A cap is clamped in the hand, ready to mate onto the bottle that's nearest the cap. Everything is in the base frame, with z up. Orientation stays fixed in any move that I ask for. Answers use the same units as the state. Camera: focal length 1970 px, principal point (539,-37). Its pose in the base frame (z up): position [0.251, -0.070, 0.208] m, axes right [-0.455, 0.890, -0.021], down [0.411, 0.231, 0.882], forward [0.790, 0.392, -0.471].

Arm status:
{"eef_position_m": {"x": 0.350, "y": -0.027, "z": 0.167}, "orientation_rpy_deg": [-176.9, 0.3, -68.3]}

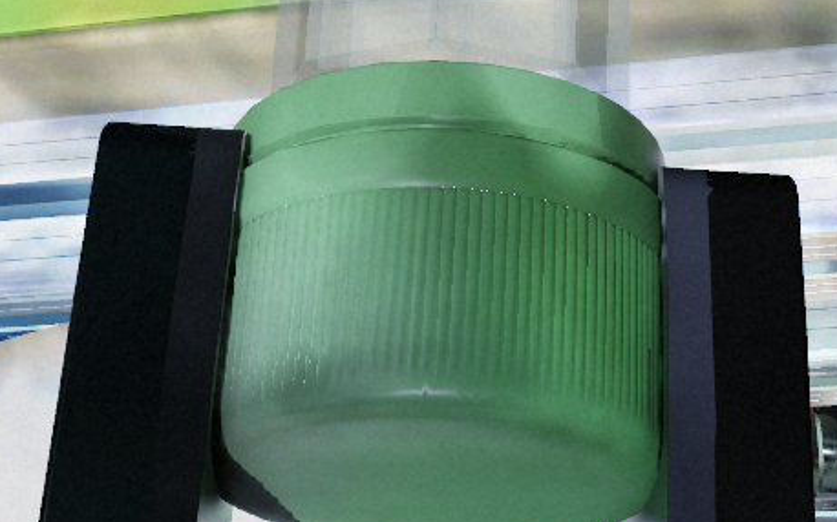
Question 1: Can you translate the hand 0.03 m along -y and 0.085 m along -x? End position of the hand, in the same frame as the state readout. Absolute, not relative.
{"x": 0.265, "y": -0.057, "z": 0.167}
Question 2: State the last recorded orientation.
[-176.9, 0.3, -68.3]
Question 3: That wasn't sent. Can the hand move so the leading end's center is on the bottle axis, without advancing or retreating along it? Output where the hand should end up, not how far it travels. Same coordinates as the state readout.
{"x": 0.350, "y": -0.027, "z": 0.167}
